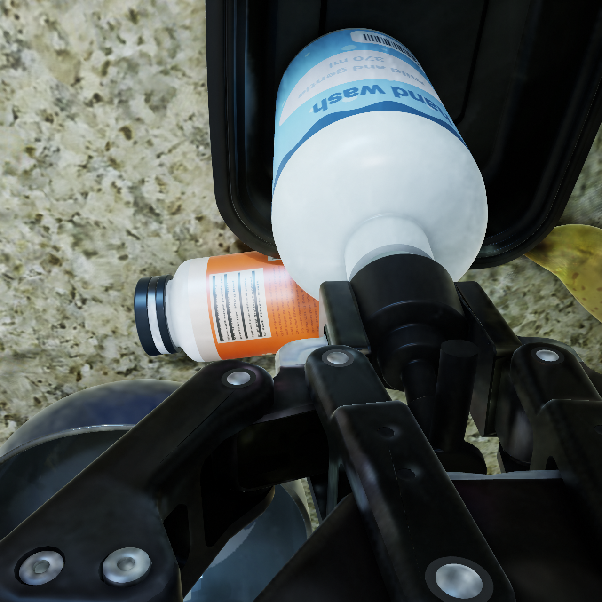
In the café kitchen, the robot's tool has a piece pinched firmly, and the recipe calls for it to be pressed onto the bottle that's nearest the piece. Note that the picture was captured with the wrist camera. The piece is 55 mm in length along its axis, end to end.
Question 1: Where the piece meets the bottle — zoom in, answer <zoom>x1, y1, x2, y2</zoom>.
<zoom>210, 130, 580, 500</zoom>
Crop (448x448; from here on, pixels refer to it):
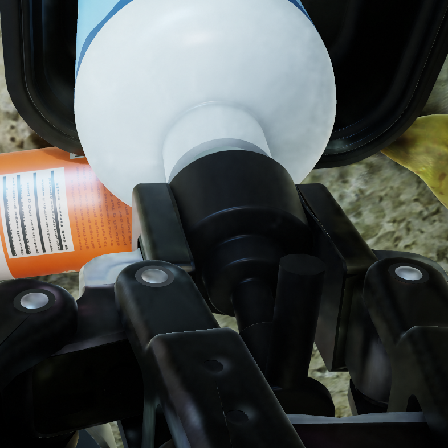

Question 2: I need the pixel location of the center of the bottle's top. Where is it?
(222, 186)

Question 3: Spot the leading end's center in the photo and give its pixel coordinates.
(228, 203)

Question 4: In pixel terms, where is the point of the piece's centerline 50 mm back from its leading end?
(277, 397)

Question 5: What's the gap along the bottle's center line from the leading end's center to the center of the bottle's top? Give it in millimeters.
10.9 mm

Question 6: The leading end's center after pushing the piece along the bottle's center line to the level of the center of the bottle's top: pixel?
(221, 175)

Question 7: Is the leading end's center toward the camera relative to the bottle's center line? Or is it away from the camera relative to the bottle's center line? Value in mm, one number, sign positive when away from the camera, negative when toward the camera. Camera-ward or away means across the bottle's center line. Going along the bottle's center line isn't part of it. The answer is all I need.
-2.7

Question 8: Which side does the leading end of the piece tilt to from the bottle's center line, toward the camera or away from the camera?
Toward

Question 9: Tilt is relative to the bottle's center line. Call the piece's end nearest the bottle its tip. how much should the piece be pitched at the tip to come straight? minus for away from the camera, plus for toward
-4°
